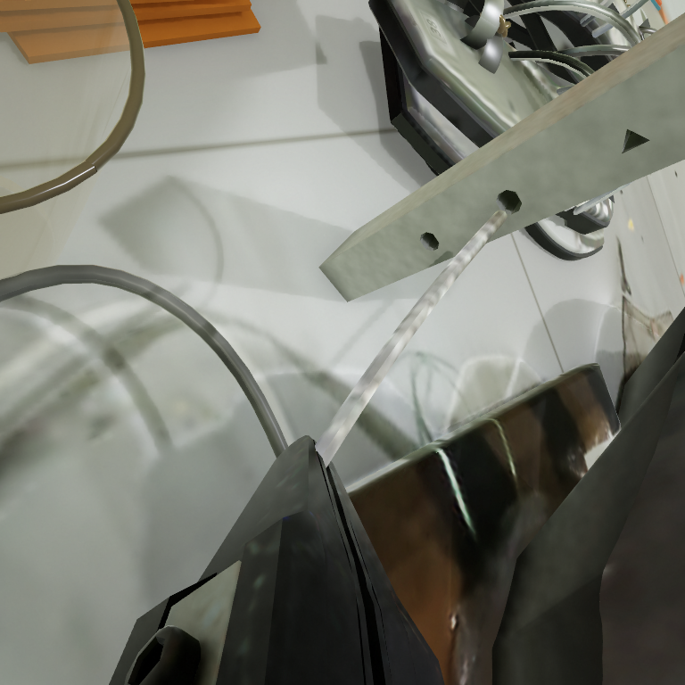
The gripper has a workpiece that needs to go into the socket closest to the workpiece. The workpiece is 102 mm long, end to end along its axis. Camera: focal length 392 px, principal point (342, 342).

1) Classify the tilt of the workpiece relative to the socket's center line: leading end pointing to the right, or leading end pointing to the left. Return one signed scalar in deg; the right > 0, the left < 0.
1
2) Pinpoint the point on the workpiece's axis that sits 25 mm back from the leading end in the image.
(465, 266)
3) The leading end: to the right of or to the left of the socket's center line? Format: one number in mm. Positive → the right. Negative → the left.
0.3
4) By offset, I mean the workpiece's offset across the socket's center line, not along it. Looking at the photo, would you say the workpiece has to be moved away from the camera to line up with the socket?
Yes
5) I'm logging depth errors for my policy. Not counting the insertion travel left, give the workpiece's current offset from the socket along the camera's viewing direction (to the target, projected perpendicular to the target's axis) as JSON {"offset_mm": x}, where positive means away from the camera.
{"offset_mm": -3.6}
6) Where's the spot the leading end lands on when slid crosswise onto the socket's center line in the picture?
(493, 224)
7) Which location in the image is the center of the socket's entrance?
(508, 202)
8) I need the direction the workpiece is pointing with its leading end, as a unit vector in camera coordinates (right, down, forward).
[0.56, -0.67, 0.49]
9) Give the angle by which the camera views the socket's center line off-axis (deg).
31
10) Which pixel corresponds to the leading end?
(501, 215)
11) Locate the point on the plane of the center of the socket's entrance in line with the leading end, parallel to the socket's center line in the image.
(515, 193)
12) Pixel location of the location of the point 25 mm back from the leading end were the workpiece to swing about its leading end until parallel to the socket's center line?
(467, 266)
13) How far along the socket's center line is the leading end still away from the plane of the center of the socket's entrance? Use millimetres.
13.2 mm
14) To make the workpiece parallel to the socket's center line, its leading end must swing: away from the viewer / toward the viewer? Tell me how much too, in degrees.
1 degree away
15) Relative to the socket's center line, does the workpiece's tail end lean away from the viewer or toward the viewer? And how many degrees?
1 degree away
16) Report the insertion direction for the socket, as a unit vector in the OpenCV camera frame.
[0.54, -0.67, 0.51]
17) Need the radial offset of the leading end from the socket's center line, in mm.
3.6
